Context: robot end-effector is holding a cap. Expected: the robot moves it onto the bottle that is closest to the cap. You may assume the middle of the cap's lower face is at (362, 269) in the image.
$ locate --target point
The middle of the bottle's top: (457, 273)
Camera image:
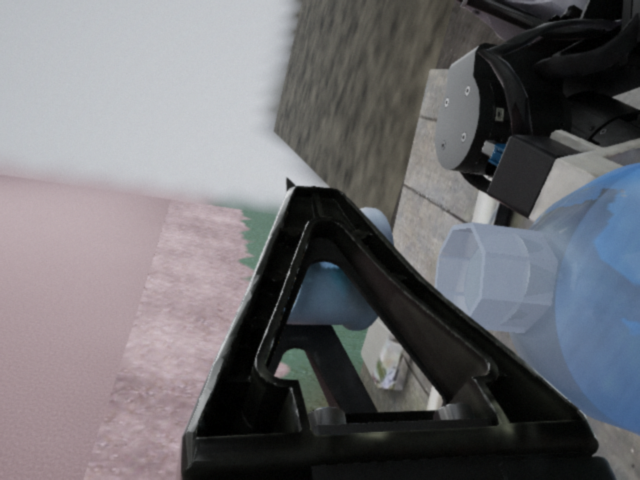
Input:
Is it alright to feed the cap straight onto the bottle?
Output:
Not yet. Swing the cap's back end 8° farther from the camera, pivoting on its leading end. Shift the cap 2 mm up in the image and 9 mm closer to the camera. Then slide it straight on.
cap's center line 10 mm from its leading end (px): (328, 264)
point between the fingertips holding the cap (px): (299, 246)
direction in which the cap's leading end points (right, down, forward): [0.93, 0.13, 0.36]
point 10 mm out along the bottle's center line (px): (421, 269)

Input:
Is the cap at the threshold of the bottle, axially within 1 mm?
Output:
no
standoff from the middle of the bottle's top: 23 mm
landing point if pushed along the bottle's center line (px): (440, 279)
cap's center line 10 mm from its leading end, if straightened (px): (326, 264)
